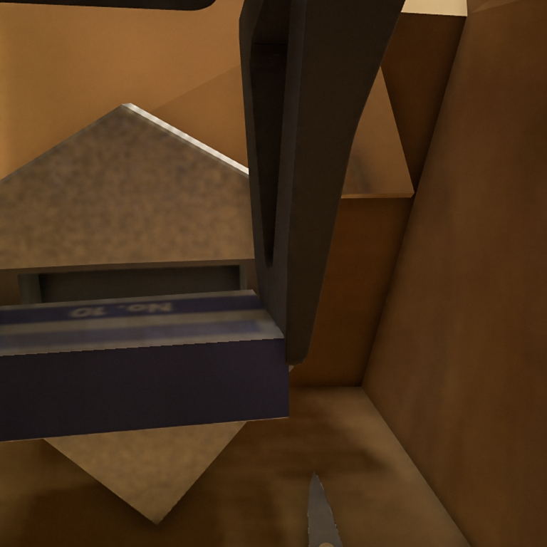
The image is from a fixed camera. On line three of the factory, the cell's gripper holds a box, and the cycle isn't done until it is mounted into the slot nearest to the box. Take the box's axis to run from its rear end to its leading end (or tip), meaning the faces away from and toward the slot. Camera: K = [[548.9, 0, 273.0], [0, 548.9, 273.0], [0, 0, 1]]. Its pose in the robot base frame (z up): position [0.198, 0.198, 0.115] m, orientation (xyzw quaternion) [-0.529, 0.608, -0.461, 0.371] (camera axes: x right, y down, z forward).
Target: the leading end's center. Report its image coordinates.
(125, 330)
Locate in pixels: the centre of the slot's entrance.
(137, 297)
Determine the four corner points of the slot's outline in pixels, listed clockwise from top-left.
(16, 274), (246, 262), (247, 319), (26, 334)
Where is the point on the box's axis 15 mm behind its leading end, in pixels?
(115, 360)
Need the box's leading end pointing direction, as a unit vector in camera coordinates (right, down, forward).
[-0.16, -0.23, 0.96]
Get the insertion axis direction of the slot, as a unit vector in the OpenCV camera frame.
[-0.16, -0.30, 0.94]
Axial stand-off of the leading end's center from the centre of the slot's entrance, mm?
26.3 mm
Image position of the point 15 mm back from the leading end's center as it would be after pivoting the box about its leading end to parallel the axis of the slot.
(116, 367)
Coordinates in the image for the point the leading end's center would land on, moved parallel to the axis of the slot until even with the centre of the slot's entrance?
(135, 285)
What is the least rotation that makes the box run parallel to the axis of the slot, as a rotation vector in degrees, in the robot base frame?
[0, -4, 1]
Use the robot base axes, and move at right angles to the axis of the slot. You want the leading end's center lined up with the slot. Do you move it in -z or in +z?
-z
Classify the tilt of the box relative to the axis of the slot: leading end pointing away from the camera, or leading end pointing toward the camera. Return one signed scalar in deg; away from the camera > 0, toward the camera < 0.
4
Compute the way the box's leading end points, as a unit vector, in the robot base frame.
[1.00, -0.01, -0.08]
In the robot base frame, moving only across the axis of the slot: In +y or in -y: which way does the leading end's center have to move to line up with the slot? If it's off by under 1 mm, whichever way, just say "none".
none
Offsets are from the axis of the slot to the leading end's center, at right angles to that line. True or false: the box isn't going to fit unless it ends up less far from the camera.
False
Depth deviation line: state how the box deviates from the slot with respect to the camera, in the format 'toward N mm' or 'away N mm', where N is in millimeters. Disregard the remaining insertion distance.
toward 3.0 mm
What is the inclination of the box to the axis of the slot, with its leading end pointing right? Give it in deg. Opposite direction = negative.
2
